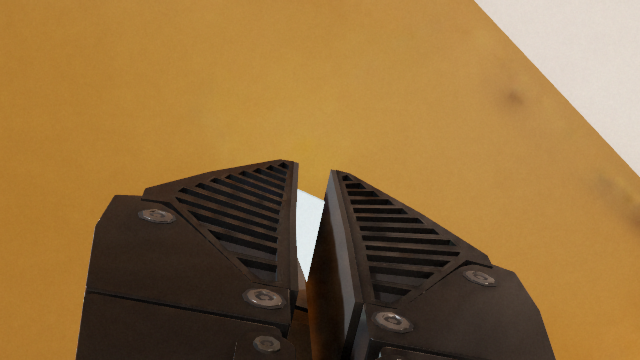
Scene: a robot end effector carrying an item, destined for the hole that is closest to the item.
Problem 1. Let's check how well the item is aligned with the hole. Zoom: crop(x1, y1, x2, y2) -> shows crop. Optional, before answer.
crop(200, 130, 400, 330)
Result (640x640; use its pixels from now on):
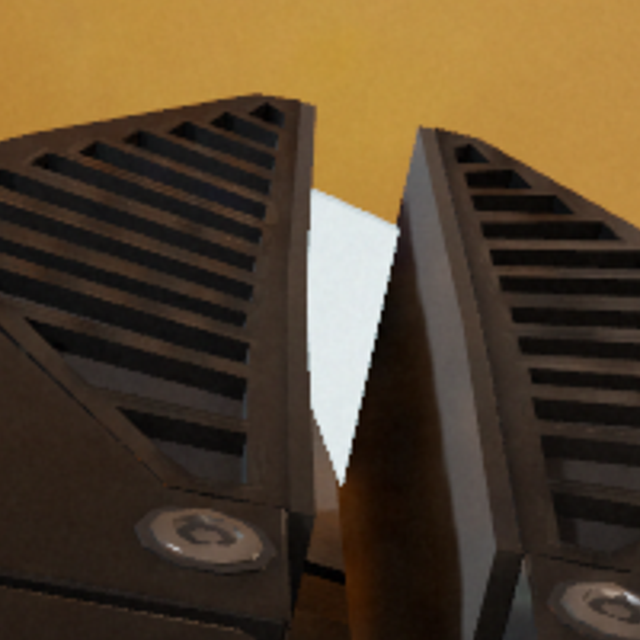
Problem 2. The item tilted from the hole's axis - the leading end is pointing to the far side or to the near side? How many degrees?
far side, 4°
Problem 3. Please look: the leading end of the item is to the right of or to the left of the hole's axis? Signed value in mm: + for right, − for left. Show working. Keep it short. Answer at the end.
Leading end at (348, 497), hole at (319, 570)
Gap along the axis ≈ 5.8 mm
Pushed straight in, it lands at (322, 572)
Its miss has a component of 4.0 px right
Scale that way ≈ 14.12 px/mm
Offset = 4.0 / 14.12 = 0.3 mm
=> 0.3
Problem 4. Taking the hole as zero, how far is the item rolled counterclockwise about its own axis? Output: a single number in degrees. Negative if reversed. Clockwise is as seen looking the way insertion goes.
1
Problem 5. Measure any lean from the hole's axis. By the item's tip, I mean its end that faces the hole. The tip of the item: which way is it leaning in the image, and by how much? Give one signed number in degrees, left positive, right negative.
-23°
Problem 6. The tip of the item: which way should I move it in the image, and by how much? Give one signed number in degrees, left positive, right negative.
23°
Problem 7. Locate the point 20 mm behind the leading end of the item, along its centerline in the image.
(322, 223)
